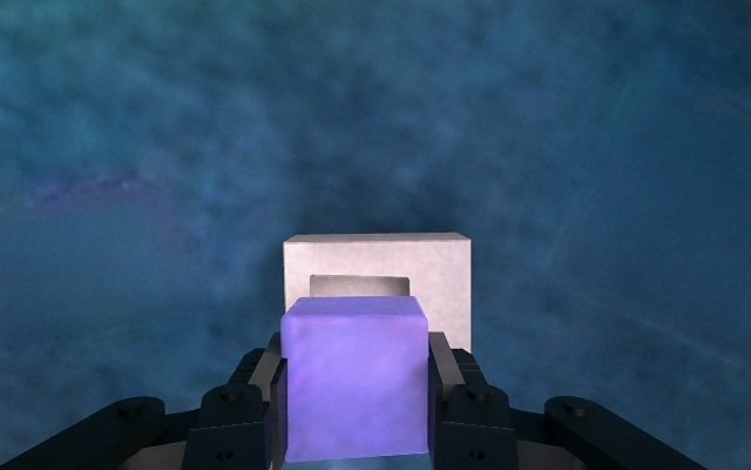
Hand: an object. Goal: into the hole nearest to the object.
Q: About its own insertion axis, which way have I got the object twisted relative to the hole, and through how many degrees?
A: Counterclockwise, through 2 degrees.
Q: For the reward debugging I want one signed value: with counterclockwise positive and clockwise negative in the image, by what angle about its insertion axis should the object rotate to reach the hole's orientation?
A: -2°
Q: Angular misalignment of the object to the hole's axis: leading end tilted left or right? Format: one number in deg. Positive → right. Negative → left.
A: 0
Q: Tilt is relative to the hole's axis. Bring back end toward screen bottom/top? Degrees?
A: Toward screen bottom, 2°
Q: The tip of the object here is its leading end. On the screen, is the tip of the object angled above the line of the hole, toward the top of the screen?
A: No
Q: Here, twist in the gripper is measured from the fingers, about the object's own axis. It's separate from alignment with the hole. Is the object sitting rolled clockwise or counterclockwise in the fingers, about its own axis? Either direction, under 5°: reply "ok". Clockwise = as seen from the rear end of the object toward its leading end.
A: ok
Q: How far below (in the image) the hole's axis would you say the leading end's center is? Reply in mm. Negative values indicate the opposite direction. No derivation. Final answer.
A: -5.6
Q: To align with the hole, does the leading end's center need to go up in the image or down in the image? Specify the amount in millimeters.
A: Down, 5.6 mm
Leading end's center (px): (359, 350)
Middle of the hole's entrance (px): (360, 322)
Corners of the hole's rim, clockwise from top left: (307, 275), (410, 273), (411, 370), (310, 372)
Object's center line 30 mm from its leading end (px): (357, 382)
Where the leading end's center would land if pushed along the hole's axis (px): (362, 310)
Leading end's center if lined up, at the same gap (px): (355, 368)
